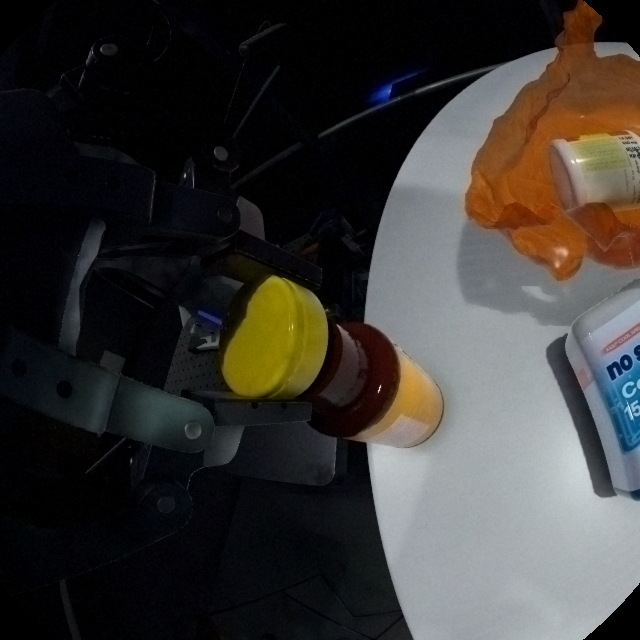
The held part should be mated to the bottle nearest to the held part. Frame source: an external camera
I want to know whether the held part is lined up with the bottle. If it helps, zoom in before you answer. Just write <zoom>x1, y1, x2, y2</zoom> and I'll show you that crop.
<zoom>190, 240, 390, 440</zoom>
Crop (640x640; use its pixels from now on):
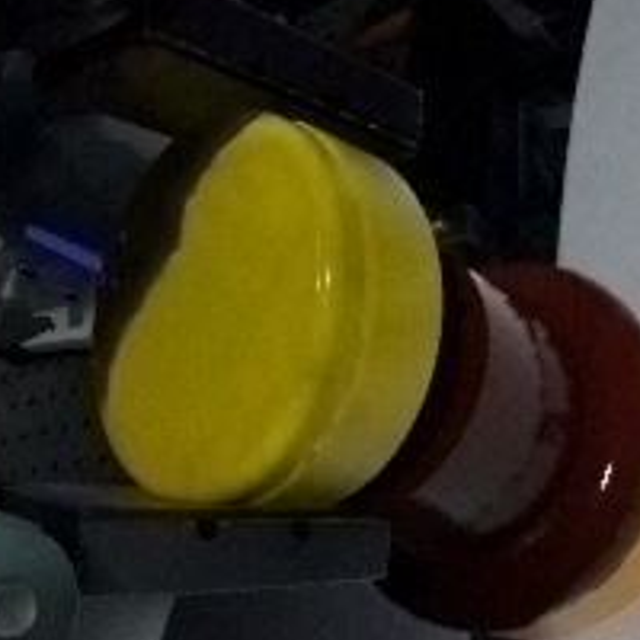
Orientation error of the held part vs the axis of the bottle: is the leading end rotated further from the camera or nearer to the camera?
Further
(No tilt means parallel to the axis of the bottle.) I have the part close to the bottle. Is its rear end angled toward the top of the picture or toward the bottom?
Bottom
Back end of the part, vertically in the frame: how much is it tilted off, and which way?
13.0°, down
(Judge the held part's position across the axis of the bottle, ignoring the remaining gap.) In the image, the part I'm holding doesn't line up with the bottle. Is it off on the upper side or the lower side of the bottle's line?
upper
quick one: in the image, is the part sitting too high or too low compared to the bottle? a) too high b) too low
a
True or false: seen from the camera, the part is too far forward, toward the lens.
False
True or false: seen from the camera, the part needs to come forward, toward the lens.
True
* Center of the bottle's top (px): (364, 374)
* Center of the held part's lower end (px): (297, 325)
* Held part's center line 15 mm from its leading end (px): (184, 301)
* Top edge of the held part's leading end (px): (359, 150)
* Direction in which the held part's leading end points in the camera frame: [0.64, 0.20, 0.74]
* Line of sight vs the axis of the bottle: 46.0°
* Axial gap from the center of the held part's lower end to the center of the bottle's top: 8 mm
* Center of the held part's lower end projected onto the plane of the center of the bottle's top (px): (346, 352)
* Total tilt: 13.5°
